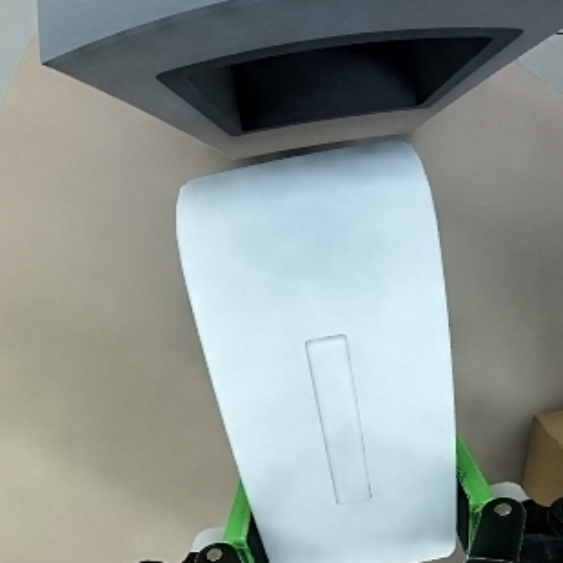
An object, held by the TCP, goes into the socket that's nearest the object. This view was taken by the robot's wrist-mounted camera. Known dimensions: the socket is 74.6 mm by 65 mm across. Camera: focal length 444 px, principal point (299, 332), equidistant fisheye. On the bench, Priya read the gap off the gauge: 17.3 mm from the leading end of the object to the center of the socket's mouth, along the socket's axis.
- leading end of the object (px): (296, 160)
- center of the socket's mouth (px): (336, 90)
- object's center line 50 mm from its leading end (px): (326, 321)
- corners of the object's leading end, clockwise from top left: (177, 180), (410, 135), (384, 151), (214, 183)
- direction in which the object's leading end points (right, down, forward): [-0.19, -0.94, -0.29]
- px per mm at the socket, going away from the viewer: 0.9
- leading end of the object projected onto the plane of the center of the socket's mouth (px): (286, 105)
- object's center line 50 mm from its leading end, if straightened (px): (323, 322)
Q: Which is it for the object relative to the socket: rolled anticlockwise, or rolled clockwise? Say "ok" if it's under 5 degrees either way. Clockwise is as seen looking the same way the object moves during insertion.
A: ok
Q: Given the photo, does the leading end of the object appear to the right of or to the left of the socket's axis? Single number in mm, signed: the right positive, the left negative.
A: -14.9
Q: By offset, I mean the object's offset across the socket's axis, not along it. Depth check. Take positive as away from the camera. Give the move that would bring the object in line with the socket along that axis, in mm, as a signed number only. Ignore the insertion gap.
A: -8.3
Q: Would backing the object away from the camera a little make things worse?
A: Yes
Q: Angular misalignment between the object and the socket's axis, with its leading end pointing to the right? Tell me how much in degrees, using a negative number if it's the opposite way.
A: -1
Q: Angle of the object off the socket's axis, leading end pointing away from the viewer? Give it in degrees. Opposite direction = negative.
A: -1
